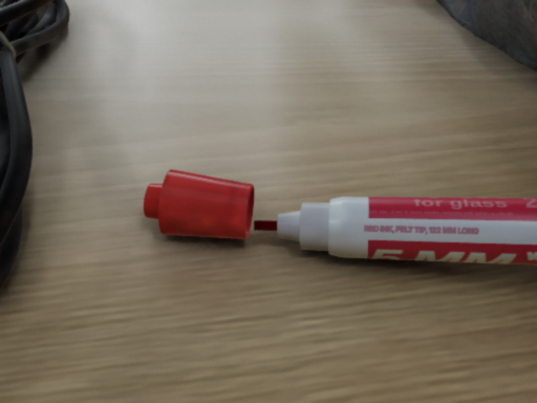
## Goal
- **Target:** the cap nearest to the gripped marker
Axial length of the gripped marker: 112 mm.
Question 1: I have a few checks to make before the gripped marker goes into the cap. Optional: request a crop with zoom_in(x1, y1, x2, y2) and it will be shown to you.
zoom_in(220, 160, 370, 310)
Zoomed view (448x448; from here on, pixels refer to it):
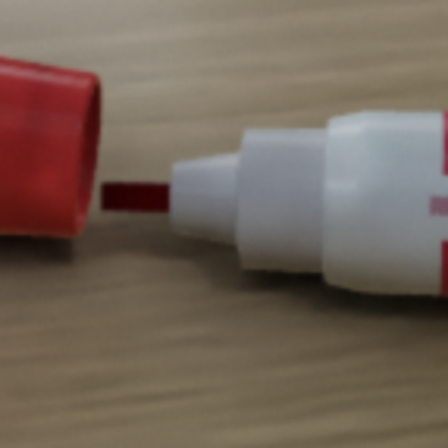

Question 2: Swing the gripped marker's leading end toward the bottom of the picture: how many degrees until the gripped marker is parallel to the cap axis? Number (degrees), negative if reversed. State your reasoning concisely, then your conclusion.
Leading end at (103, 196)
20 mm back along its center line: (320, 201)
If it were straight, that would be at (319, 221)
The difference has a component of 20.2 px toward the top of the picture
At about 10.99 px/mm, that's 20.2 / 10.99 = 1.8 mm
Its rear end leans asin(1.8 / 20) = 5° that way, so its leading end points toward the bottom of the picture
Answer: -5

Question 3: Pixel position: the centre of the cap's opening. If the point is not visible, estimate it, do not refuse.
(88, 155)

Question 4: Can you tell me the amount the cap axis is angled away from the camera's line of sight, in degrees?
83

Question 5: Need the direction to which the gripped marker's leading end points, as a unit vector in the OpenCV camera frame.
[-0.99, -0.02, 0.14]

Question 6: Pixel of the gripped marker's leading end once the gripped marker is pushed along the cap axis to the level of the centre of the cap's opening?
(84, 193)
